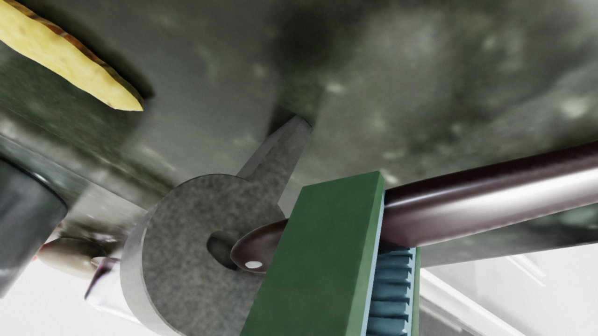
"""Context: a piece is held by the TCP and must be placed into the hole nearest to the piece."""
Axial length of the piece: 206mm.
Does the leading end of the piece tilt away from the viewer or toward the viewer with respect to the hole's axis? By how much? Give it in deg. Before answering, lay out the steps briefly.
If it were straight, the piece would be seen about 27° from end-on
It's seen about 46° from end-on
Its tail end leans 46 - 27 = 19° away from the viewer, so its leading end points toward the viewer
So: toward, 19 degrees
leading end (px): (236, 259)
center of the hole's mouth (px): (229, 251)
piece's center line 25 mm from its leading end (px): (294, 244)
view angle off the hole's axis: 27 degrees
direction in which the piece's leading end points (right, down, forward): [-0.82, 0.32, 0.48]
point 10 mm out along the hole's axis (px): (242, 246)
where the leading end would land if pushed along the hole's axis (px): (230, 260)
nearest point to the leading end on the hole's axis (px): (235, 249)
